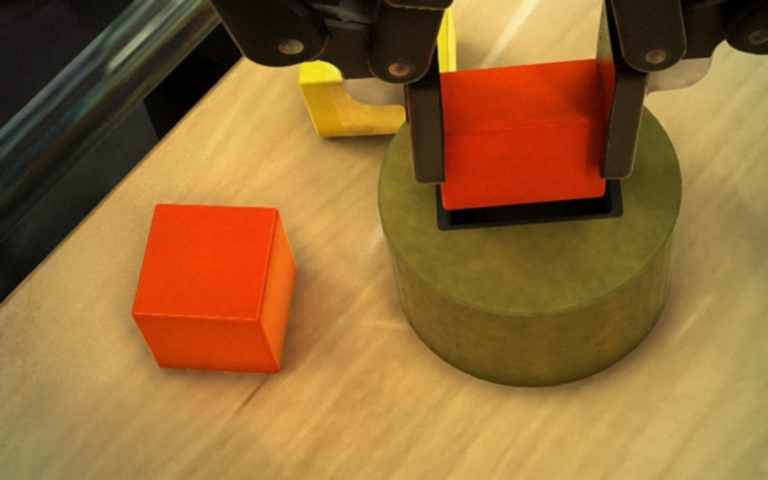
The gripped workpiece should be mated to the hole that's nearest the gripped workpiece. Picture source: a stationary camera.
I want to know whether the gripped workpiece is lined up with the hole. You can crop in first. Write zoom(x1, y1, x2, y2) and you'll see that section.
zoom(320, 0, 660, 340)
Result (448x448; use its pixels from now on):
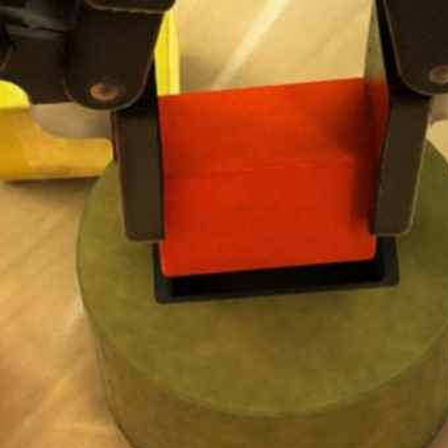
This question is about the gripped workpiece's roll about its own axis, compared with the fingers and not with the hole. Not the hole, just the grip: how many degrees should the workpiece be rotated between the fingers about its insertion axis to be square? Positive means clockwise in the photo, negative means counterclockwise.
1.6°
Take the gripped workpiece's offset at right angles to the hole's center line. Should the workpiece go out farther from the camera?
Yes
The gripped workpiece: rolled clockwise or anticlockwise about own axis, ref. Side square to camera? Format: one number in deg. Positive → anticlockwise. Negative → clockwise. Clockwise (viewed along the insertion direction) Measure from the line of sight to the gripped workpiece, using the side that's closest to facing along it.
5.0
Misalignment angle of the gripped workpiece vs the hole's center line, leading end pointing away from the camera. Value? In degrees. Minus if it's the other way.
1.0
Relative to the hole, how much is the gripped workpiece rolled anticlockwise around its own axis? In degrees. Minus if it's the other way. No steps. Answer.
1.5
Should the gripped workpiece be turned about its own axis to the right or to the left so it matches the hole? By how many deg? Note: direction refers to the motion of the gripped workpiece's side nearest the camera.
Left, 1.5°
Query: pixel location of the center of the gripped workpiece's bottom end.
(264, 225)
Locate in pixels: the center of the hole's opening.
(273, 240)
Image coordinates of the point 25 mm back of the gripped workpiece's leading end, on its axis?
(263, 140)
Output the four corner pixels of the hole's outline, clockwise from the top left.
(163, 201), (375, 183), (387, 280), (168, 297)
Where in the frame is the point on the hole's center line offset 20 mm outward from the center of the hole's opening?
(270, 174)
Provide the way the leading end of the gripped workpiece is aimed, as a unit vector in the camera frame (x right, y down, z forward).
[0.09, 0.51, 0.85]
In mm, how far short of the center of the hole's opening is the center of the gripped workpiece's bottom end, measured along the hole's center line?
8 mm
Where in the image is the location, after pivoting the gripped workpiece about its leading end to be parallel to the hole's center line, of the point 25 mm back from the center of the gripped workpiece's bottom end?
(259, 138)
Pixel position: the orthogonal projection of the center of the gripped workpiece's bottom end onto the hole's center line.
(272, 214)
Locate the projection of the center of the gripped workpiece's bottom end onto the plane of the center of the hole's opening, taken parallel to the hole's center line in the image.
(266, 250)
